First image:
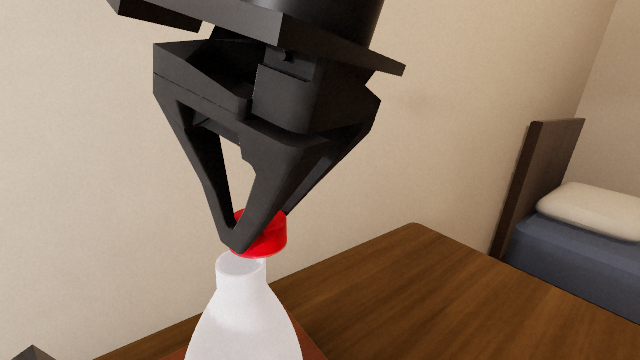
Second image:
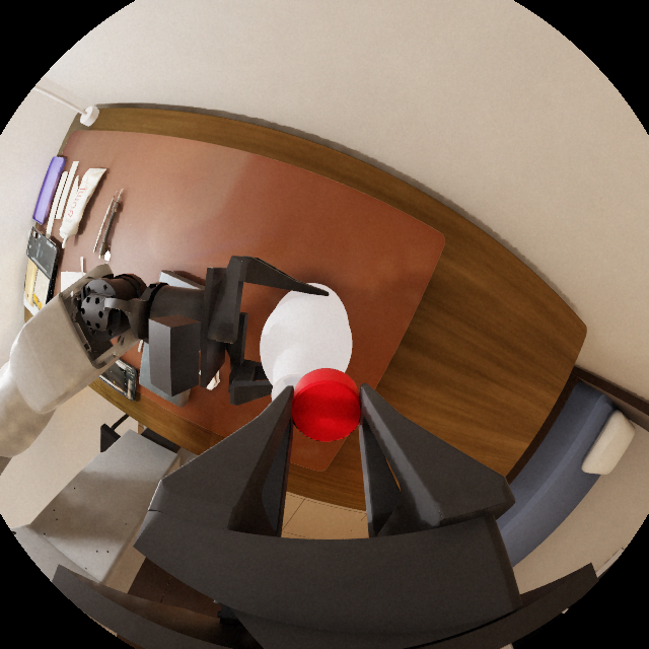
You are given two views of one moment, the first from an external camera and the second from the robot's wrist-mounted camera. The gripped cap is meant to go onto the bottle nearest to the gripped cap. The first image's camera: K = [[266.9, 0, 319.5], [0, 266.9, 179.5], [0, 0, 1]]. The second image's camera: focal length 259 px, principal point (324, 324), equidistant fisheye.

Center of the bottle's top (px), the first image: (241, 260)
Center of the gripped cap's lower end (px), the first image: (258, 242)
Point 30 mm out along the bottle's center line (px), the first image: (239, 206)
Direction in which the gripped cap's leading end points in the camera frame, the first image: [-0.04, 0.95, 0.32]
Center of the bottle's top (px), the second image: (296, 397)
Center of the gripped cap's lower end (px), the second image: (326, 398)
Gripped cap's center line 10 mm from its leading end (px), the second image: (326, 408)
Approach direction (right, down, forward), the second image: [-0.01, -0.20, 0.98]
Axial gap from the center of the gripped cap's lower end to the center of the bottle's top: 2.7 mm
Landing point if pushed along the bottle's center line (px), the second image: (325, 395)
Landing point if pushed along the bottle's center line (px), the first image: (258, 246)

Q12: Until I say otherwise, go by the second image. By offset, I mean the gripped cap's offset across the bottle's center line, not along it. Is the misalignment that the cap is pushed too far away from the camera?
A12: No

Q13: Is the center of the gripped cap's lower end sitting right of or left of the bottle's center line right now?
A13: Right

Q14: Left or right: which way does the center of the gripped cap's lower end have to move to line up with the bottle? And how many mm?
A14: 14.3 mm left

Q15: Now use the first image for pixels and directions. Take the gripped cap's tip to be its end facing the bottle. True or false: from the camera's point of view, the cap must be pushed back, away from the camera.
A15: False
